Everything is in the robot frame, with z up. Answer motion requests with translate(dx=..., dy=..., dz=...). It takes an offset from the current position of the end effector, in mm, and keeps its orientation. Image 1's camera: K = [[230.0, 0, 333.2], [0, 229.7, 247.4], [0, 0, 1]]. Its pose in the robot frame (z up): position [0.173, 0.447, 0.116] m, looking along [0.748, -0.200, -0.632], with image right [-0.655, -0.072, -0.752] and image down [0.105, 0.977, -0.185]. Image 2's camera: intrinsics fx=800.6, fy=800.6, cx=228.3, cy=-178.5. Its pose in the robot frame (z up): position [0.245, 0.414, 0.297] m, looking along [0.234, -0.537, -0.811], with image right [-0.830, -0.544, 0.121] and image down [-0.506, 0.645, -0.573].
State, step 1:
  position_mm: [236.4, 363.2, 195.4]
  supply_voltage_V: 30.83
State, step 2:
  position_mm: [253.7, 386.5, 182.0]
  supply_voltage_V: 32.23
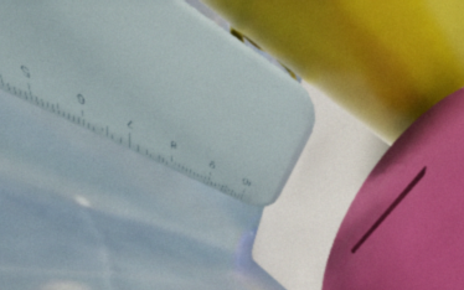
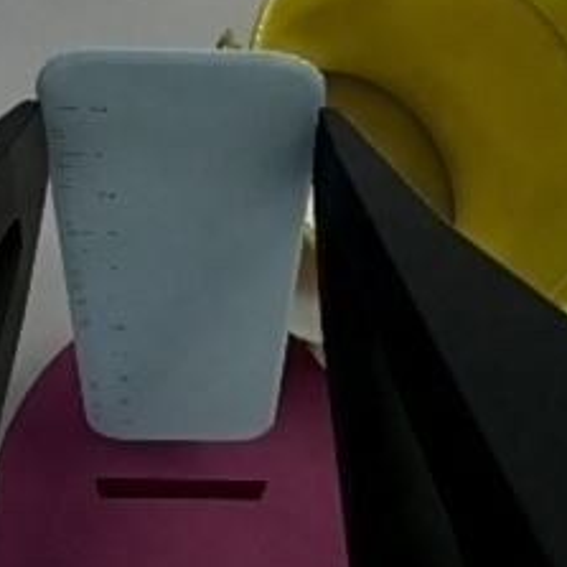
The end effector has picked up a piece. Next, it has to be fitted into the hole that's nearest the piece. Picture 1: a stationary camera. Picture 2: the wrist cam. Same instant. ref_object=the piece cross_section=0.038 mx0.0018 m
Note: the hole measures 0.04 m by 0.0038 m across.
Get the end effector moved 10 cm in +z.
translate(dx=0.0, dy=0.0, dz=100.0)

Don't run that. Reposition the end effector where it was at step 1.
translate(dx=-17.3, dy=-23.3, dz=13.4)
